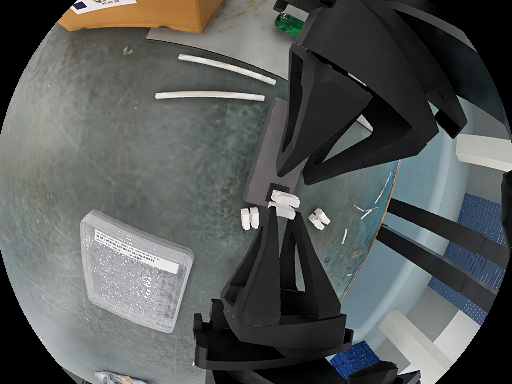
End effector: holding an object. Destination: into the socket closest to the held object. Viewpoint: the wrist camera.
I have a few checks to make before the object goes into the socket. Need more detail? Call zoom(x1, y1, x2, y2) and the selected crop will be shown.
zoom(230, 150, 330, 250)
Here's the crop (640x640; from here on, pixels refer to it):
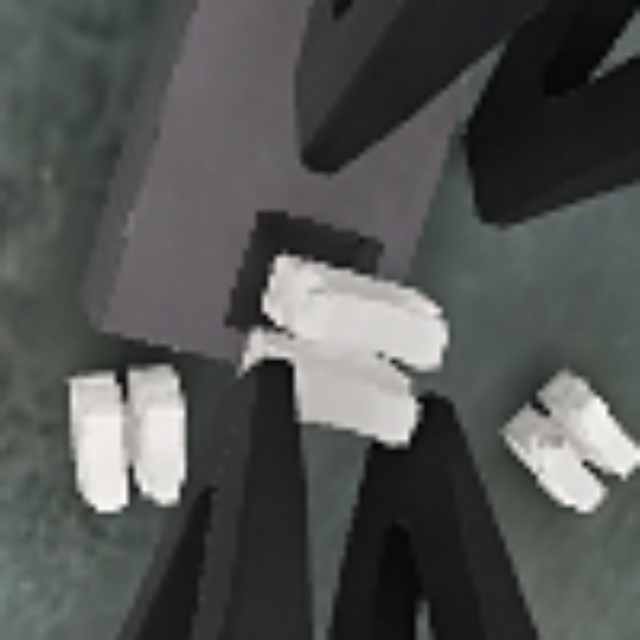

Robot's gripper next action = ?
Move the object 6.8 mm to the right and 0.9 mm toward the bottom of the picture. Then push it straight in.

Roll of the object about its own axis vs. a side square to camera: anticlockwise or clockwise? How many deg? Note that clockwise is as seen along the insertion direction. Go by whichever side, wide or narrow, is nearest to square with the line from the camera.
27° anticlockwise

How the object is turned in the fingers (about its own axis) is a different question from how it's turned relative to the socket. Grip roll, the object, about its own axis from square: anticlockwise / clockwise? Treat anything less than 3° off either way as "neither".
neither
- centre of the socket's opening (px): (305, 283)
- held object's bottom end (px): (326, 335)
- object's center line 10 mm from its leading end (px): (353, 361)
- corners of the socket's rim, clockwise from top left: (259, 206), (385, 241), (347, 356), (222, 325)
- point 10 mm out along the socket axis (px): (327, 300)
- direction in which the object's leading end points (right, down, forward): [-0.19, -0.25, 0.95]
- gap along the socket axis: 28.8 mm
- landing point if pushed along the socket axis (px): (261, 280)
